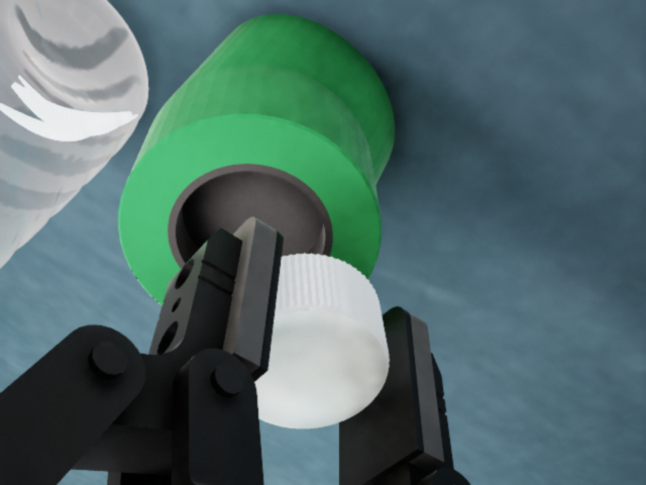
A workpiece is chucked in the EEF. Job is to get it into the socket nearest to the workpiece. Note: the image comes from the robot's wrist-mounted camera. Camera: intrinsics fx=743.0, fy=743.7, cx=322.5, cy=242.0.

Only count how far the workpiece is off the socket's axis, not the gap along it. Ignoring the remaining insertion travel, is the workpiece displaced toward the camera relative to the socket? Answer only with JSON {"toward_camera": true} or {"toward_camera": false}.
{"toward_camera": false}
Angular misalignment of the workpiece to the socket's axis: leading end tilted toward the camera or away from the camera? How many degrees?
toward, 1 degree
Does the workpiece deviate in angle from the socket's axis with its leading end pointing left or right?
left
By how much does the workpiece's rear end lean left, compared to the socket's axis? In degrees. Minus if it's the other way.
-3
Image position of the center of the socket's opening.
(250, 237)
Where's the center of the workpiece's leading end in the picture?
(303, 315)
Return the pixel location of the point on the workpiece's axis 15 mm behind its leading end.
(306, 364)
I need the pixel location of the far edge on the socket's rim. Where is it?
(248, 297)
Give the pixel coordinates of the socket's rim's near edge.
(253, 171)
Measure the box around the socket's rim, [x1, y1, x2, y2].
[175, 171, 324, 297]
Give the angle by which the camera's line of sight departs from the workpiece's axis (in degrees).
39 degrees
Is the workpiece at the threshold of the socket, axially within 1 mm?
no
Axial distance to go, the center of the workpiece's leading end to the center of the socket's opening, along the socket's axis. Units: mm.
22 mm
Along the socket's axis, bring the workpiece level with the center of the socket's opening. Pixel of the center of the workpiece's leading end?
(303, 258)
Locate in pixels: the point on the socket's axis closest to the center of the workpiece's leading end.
(243, 293)
